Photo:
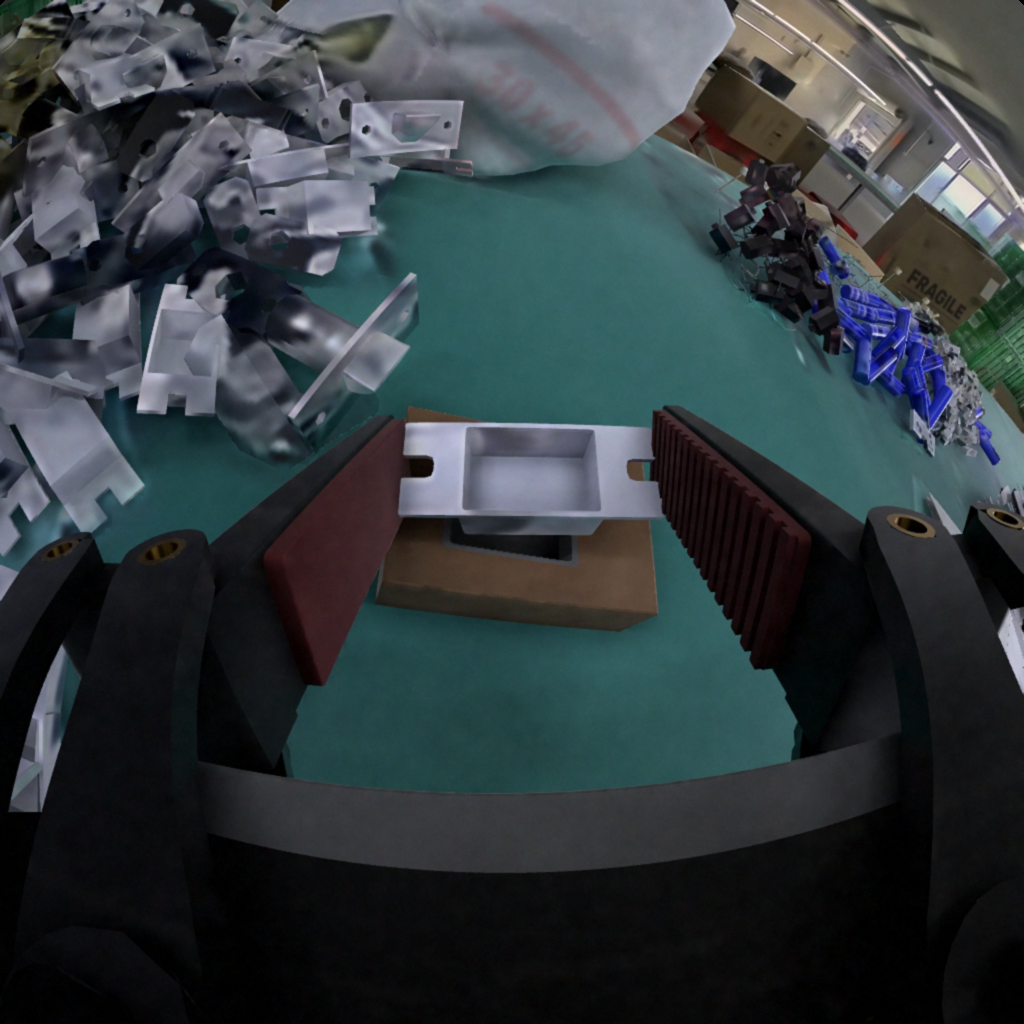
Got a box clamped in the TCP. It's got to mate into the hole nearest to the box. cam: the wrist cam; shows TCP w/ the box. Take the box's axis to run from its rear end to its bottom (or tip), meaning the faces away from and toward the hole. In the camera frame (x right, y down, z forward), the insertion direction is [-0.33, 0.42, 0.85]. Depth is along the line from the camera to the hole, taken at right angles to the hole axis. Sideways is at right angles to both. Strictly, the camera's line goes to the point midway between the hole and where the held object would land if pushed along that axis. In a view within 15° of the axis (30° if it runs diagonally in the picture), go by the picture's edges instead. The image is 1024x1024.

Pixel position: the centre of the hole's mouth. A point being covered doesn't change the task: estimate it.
(514, 511)
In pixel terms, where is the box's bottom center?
(527, 494)
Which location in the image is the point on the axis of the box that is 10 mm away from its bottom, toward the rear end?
(530, 476)
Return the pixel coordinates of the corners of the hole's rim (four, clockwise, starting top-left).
(456, 460), (569, 483), (572, 561), (449, 543)
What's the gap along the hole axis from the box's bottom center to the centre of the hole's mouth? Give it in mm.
11.1 mm
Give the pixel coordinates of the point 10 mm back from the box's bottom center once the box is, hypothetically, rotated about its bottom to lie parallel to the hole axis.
(542, 475)
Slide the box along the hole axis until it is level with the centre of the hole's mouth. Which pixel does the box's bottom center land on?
(513, 512)
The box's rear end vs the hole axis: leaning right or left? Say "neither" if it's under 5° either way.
Left
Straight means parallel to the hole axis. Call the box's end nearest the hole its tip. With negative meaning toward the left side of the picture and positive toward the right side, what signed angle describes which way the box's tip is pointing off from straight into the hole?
+12.5°
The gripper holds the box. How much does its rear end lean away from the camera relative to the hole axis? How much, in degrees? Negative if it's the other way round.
-12.6
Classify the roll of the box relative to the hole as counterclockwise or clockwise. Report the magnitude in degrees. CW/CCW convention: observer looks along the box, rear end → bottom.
2.1° counterclockwise
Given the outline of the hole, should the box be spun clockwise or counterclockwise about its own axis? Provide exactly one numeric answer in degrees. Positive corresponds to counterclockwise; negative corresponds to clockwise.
-2.1
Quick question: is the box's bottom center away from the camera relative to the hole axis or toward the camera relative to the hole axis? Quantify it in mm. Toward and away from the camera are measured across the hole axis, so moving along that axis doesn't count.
0.5 mm toward
